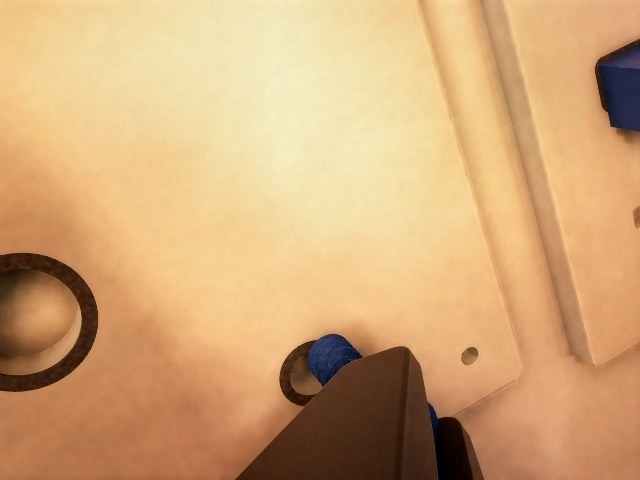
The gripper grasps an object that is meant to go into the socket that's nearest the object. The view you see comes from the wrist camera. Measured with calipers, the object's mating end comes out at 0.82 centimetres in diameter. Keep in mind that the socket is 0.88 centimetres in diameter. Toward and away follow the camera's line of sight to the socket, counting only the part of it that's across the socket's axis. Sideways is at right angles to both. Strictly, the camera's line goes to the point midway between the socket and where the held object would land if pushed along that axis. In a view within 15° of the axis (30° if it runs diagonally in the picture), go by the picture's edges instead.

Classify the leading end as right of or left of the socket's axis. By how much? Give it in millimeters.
4.1 mm right

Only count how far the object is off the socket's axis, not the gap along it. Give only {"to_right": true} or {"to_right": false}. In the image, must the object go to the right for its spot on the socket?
{"to_right": false}

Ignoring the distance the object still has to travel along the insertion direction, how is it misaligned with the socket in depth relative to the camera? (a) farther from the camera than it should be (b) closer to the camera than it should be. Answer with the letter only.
b

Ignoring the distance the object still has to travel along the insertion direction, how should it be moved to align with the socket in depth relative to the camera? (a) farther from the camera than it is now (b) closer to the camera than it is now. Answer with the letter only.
a

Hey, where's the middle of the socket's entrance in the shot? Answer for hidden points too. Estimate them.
(313, 373)

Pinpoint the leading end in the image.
(328, 354)

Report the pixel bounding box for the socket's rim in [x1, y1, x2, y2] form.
[290, 350, 337, 396]

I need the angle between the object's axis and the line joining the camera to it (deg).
33

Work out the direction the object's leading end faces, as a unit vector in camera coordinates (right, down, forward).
[-0.35, -0.29, 0.89]

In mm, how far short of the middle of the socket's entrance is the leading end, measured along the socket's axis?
1.1 mm

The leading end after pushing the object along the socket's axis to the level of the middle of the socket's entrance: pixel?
(326, 352)

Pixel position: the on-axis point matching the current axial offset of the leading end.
(316, 376)
